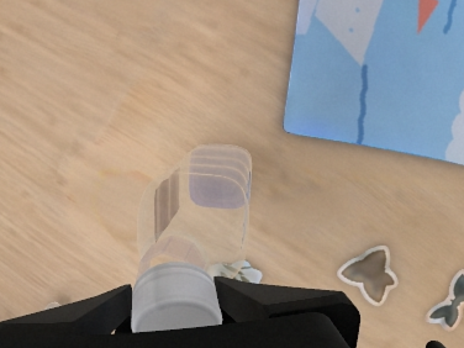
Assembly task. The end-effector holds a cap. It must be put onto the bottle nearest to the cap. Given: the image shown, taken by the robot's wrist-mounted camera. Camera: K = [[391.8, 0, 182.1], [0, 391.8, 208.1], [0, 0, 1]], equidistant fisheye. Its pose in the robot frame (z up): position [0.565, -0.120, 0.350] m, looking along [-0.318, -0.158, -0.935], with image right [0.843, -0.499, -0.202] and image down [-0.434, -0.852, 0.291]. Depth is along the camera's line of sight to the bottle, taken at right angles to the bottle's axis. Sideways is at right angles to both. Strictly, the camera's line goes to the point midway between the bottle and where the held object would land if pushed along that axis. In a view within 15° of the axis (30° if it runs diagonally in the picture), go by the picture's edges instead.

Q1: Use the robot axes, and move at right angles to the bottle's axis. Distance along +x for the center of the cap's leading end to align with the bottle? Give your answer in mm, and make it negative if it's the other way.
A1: -3.7

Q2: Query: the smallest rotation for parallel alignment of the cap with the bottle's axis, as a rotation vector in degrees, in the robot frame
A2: [-21, -6, 0]

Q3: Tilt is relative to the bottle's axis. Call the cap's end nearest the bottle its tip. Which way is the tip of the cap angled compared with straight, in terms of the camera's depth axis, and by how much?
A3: Toward the camera, 8°

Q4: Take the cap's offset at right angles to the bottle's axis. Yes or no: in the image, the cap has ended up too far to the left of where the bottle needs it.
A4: No

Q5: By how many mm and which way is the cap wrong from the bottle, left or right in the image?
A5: 4.1 mm right

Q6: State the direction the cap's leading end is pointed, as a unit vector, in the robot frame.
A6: [-0.10, 0.36, -0.93]

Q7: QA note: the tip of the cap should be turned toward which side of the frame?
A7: Right

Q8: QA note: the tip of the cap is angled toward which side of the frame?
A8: Left

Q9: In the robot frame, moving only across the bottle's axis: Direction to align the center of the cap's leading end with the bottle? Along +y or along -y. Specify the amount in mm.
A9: 2.4 mm +y

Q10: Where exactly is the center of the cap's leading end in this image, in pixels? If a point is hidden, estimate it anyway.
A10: (173,289)

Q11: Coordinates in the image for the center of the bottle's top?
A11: (166,281)

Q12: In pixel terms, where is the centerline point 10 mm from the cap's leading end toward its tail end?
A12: (175,308)

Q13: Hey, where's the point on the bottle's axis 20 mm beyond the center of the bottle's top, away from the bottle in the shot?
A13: (153,306)

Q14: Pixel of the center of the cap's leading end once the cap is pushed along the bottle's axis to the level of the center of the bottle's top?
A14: (177,282)
